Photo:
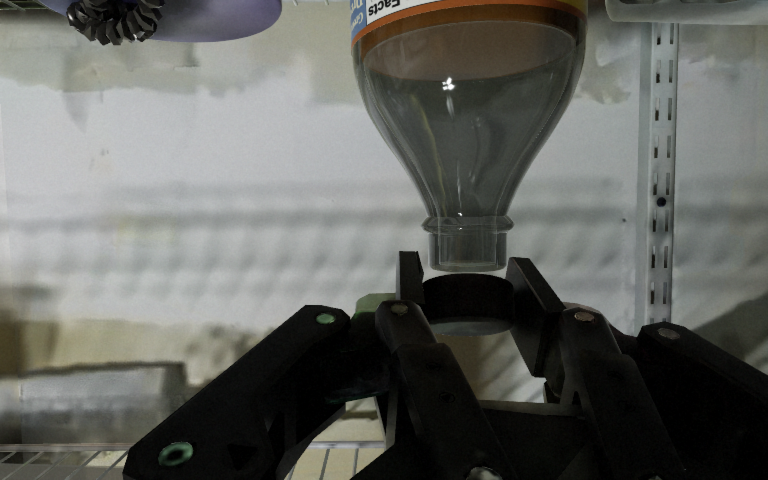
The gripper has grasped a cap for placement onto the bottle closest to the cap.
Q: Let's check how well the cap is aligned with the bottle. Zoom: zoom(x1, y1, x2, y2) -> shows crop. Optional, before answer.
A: zoom(390, 220, 540, 370)
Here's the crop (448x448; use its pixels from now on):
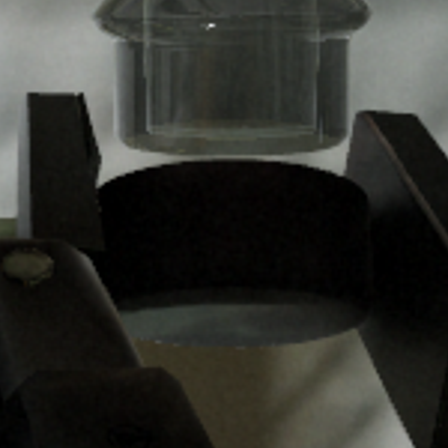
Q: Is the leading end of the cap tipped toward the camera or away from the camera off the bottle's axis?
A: Away
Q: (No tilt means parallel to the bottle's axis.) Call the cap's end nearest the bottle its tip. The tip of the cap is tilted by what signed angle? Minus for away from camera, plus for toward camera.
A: -27.1°
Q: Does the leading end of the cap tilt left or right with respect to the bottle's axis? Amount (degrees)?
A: Left, 1.7°
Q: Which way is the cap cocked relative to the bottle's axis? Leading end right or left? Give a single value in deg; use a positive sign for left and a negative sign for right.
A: 1.7
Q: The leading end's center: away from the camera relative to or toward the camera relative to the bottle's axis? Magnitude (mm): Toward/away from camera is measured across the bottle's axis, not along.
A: Unclear from this view: probably between 6 mm toward and 6 mm away. I'd look again from closer, or from another side.
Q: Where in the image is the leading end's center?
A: x=225, y=203
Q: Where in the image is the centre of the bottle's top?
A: x=229, y=143
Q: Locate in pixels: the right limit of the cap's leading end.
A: x=368, y=202
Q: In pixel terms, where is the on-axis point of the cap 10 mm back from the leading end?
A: x=228, y=294
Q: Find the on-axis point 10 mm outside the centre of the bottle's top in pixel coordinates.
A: x=229, y=236
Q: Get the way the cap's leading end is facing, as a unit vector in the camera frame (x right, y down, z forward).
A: [0.04, -0.92, 0.39]
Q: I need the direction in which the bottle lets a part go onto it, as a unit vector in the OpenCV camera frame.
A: [-0.01, -1.00, -0.07]
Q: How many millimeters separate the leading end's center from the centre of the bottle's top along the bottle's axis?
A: 7 mm
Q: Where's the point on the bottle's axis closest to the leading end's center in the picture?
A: x=229, y=208
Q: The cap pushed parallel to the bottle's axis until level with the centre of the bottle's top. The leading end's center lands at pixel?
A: x=226, y=139
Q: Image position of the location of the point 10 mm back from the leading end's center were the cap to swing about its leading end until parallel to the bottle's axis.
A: x=225, y=294
